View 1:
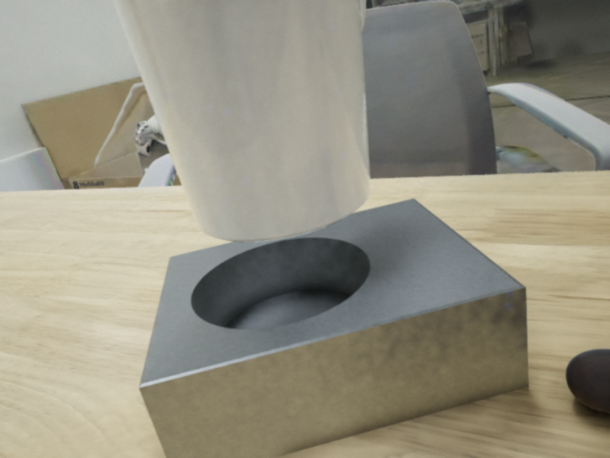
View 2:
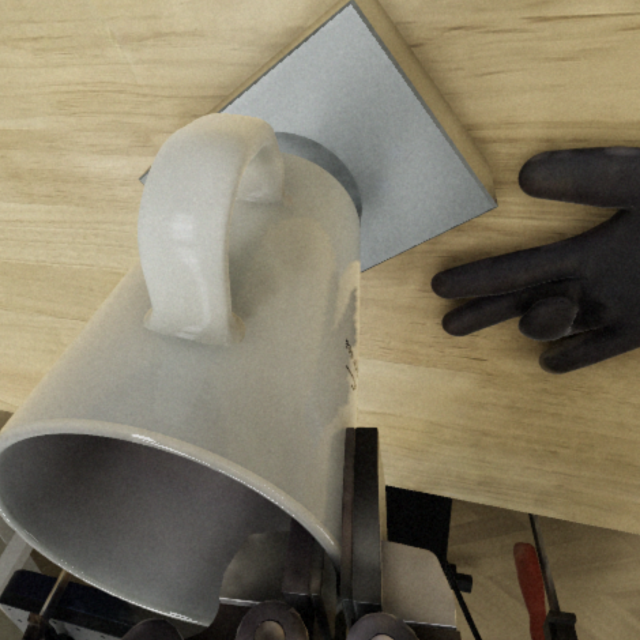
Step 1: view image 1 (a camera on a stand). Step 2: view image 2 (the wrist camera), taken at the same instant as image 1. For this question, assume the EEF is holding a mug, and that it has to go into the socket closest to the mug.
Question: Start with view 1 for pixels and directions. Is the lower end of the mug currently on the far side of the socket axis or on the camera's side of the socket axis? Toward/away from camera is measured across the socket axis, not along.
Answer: far side
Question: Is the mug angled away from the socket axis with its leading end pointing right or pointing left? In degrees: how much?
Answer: 0 deg
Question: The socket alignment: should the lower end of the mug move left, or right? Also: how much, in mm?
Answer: 8 mm left
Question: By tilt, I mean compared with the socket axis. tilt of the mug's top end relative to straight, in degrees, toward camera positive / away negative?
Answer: +2°
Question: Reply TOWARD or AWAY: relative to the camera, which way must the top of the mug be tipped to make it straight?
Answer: AWAY
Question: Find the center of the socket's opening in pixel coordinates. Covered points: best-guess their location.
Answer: [280, 276]
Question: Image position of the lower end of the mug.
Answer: [284, 205]
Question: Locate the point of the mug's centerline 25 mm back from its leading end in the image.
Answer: [271, 143]
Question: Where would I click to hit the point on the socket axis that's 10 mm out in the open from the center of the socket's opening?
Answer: [275, 254]
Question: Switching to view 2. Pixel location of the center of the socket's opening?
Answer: [280, 207]
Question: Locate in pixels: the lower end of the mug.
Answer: [274, 225]
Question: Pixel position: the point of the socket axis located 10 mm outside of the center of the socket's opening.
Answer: [275, 218]
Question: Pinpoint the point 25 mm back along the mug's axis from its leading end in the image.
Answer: [261, 263]
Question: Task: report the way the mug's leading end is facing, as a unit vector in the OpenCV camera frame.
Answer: [0.24, -0.59, 0.77]
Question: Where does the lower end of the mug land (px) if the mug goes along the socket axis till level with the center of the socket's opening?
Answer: [288, 192]
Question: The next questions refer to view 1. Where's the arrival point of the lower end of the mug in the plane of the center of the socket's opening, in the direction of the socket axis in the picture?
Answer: [297, 267]
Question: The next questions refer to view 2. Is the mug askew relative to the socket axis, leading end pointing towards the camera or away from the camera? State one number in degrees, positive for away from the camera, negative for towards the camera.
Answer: -1
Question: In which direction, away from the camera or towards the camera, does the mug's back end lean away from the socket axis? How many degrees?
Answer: 1 deg away
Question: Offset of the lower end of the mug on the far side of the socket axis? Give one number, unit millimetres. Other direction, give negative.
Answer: -9
